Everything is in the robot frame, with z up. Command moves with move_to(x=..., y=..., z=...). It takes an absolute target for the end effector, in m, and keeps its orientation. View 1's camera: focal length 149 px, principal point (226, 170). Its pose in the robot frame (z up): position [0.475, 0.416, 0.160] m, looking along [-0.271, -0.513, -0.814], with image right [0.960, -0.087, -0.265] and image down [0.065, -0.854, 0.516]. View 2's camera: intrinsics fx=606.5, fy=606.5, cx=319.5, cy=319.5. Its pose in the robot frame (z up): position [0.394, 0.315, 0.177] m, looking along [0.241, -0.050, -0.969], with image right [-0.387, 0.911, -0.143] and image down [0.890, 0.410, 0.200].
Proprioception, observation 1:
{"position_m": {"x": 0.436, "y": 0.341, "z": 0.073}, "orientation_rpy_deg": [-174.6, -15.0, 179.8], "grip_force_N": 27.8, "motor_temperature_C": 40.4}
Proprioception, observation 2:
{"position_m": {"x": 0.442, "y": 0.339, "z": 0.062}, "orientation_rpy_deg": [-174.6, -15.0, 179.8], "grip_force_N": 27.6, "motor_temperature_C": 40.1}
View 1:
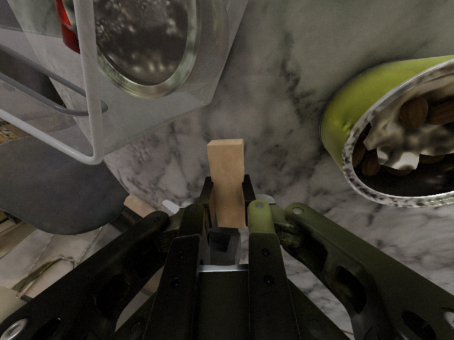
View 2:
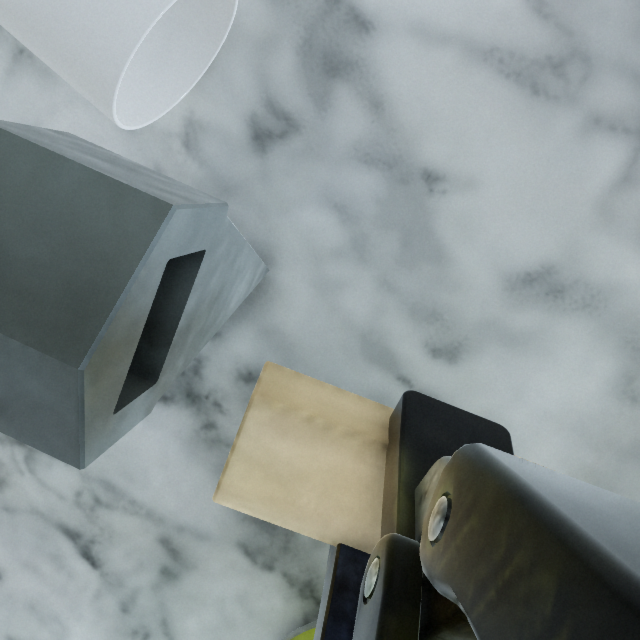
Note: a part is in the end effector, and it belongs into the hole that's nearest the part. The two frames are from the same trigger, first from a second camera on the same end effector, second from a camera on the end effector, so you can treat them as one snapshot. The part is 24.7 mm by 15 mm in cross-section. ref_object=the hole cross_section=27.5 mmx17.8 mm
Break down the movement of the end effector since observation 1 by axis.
{"x": 0.006, "y": -0.002, "z": -0.011}
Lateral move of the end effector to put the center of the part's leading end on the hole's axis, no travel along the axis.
move_to(x=0.426, y=0.339, z=0.073)
